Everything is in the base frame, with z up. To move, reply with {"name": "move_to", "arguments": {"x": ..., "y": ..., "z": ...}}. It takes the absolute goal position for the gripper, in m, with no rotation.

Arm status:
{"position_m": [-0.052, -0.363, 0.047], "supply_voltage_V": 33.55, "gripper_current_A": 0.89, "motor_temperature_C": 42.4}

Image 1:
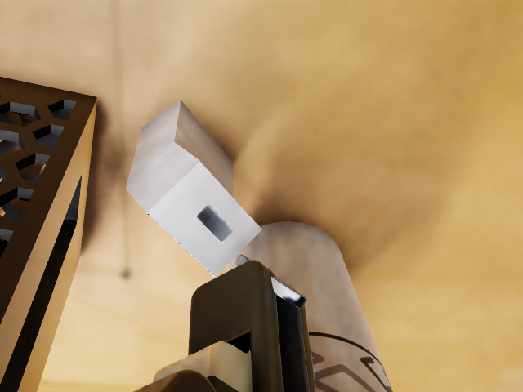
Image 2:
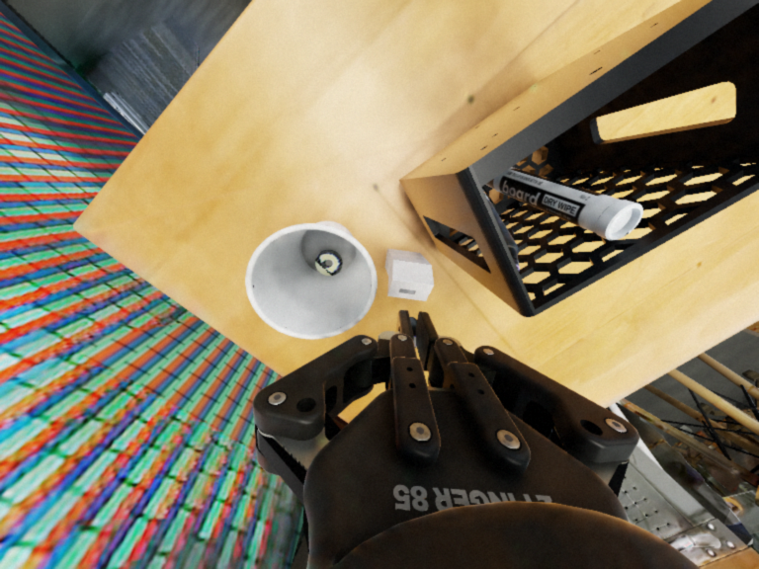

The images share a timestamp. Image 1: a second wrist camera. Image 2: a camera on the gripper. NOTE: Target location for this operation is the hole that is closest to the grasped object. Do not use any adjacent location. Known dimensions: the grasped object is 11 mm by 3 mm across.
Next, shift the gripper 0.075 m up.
{"name": "move_to", "arguments": {"x": -0.052, "y": -0.363, "z": 0.122}}
